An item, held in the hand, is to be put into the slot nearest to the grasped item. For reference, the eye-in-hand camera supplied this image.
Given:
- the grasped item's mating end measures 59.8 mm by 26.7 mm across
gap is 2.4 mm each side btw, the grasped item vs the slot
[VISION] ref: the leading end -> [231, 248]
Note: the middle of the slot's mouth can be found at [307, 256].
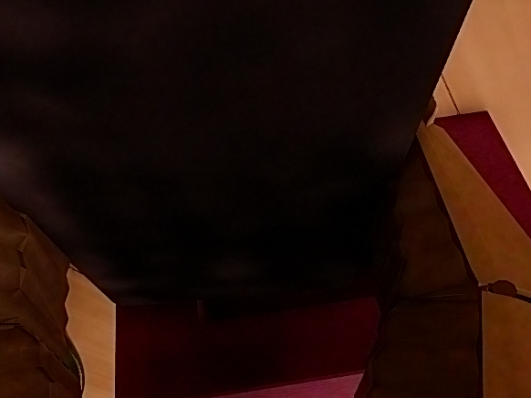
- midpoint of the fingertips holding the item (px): [210, 134]
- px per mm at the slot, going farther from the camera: 3.0
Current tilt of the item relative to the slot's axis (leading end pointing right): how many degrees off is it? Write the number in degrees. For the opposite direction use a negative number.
0
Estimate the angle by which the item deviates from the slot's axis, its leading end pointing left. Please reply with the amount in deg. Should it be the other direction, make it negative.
0
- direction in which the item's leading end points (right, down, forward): [0.04, 0.42, 0.91]
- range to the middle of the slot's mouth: 16.3 cm
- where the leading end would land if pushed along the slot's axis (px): [237, 279]
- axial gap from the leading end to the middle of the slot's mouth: 15.5 mm
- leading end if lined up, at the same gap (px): [307, 224]
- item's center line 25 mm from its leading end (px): [221, 206]
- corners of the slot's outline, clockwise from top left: [190, 228], [402, 196], [435, 286], [198, 323]
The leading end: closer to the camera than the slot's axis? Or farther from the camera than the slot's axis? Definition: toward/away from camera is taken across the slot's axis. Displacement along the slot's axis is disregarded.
closer
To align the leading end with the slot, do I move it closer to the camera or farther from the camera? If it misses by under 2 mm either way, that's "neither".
farther
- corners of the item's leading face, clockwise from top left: [124, 211], [333, 193], [347, 289], [122, 308]
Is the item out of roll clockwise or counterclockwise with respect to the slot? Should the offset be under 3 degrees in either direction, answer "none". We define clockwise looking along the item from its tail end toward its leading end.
clockwise
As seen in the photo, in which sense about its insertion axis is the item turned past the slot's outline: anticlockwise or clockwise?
clockwise
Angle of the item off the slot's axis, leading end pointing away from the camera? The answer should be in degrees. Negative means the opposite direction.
11
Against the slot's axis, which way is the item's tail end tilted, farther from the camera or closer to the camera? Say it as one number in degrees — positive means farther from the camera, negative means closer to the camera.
-11
